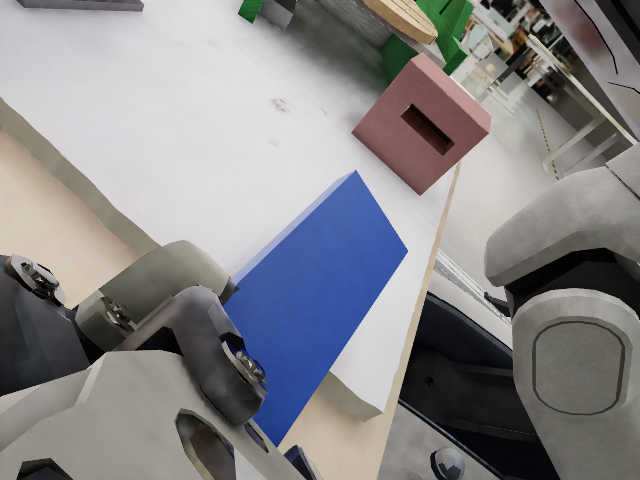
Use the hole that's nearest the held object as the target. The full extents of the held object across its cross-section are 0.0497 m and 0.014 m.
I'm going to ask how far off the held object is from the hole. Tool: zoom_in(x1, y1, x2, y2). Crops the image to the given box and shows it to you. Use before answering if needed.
zoom_in(200, 60, 570, 430)
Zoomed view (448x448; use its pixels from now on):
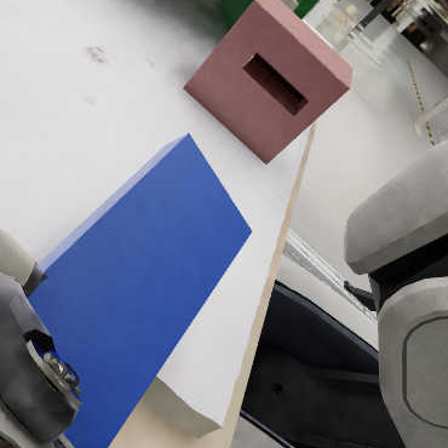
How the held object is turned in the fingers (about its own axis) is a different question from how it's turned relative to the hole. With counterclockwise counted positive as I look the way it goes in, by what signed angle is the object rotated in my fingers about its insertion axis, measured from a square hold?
-9°
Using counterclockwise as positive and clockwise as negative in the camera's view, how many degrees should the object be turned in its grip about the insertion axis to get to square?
+9°
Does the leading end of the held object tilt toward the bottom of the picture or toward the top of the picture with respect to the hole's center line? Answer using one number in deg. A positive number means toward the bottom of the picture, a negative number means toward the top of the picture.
-9
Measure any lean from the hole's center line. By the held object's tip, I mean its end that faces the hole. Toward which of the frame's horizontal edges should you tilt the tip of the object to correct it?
Toward the bottom edge
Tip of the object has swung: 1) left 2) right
2
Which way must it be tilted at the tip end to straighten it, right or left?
left
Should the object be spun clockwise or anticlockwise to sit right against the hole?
anticlockwise
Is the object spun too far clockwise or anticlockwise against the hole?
clockwise
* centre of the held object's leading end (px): (209, 188)
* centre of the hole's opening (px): (275, 84)
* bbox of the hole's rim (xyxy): [242, 52, 309, 116]
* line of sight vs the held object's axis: 43°
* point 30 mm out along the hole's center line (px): (268, 96)
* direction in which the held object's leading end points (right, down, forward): [0.53, -0.57, 0.63]
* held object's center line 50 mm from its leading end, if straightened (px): (169, 251)
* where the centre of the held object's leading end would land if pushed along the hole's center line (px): (275, 84)
